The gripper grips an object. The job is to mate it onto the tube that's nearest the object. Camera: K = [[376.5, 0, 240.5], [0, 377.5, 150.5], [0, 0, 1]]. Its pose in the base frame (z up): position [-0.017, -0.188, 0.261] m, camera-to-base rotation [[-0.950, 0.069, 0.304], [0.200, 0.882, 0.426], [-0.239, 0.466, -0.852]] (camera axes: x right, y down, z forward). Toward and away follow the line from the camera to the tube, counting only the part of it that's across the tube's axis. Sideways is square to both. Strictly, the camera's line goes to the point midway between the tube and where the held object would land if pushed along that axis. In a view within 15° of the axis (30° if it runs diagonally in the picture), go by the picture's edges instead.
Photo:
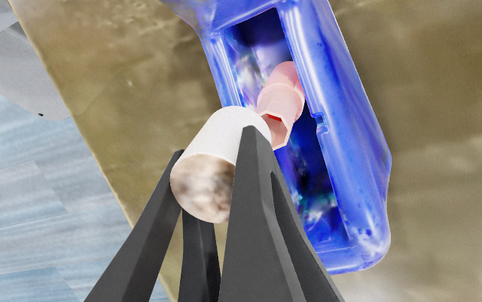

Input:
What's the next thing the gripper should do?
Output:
Shift the object 10 mm right and 8 mm farther from the camera. Then slide it straight on.
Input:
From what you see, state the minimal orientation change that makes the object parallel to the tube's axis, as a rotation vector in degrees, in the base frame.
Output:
[1, 0, 0]
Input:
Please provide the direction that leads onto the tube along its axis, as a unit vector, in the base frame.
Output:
[0.00, 0.00, -1.00]
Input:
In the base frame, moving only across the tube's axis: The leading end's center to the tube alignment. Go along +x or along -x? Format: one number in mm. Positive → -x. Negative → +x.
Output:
+4
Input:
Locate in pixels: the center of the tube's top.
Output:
(268, 131)
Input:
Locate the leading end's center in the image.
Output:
(238, 136)
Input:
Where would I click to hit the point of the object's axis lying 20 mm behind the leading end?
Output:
(223, 163)
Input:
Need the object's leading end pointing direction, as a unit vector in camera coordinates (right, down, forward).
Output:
[0.24, -0.48, 0.84]
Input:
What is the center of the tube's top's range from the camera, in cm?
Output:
17.5 cm
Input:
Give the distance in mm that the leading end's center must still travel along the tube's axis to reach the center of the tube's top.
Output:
31 mm
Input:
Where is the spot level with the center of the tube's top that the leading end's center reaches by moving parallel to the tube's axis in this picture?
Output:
(255, 107)
